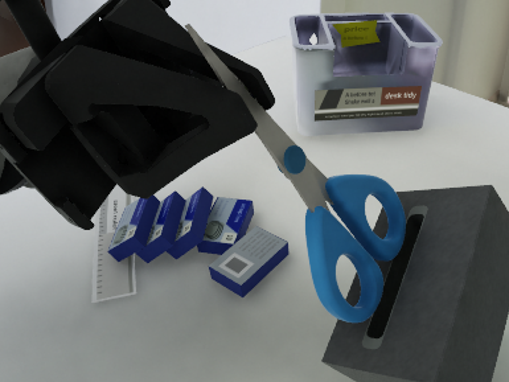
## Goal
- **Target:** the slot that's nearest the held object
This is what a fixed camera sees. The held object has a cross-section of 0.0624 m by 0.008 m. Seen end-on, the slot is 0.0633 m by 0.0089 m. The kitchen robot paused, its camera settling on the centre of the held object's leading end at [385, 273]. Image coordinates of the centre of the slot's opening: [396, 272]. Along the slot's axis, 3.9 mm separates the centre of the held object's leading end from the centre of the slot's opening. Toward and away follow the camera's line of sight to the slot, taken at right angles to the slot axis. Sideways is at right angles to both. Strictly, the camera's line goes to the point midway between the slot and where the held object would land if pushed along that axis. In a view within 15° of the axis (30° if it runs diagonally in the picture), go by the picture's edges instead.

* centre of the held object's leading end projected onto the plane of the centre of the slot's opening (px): [390, 277]
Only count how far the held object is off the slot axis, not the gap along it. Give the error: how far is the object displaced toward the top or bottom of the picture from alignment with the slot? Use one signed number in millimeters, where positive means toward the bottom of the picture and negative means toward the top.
+3.4 mm
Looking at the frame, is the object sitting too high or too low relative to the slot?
Too low
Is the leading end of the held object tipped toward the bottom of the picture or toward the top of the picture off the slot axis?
down
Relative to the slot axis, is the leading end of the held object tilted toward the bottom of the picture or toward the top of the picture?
down
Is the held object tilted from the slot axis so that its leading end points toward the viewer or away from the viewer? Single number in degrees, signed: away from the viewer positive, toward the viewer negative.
2
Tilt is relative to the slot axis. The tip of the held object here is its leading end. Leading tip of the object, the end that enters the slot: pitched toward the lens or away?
Away
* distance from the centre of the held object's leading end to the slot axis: 3.5 mm
